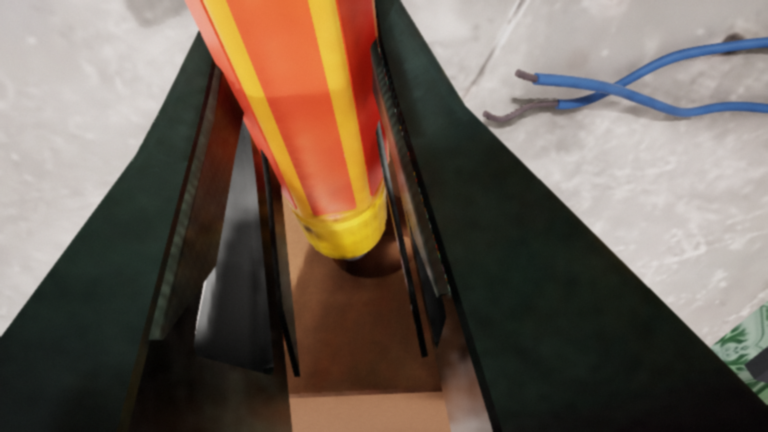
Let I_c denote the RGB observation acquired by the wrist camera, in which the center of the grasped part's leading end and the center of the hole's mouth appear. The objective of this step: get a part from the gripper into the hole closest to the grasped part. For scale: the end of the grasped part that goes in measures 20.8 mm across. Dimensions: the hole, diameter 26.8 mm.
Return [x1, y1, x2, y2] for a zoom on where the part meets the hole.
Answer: [130, 0, 510, 380]
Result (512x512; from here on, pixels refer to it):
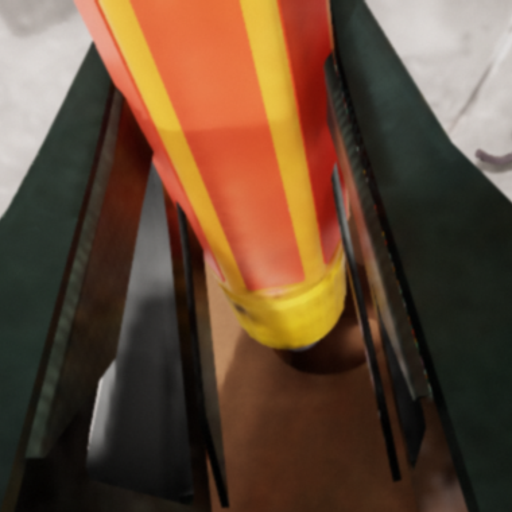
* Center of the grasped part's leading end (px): [299, 328]
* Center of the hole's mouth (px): [330, 315]
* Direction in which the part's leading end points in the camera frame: [0.07, 0.44, 0.89]
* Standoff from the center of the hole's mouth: 1.2 mm
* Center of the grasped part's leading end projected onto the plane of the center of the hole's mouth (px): [300, 331]
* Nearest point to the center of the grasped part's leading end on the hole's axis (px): [329, 311]

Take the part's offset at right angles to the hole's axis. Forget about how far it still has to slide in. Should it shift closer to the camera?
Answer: No

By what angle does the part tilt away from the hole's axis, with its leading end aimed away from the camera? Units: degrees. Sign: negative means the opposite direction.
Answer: 10

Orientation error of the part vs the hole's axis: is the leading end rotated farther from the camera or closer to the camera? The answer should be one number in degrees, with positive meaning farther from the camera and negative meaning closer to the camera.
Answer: 10

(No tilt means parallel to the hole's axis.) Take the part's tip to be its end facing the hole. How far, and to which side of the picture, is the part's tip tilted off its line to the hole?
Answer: 3° to the left
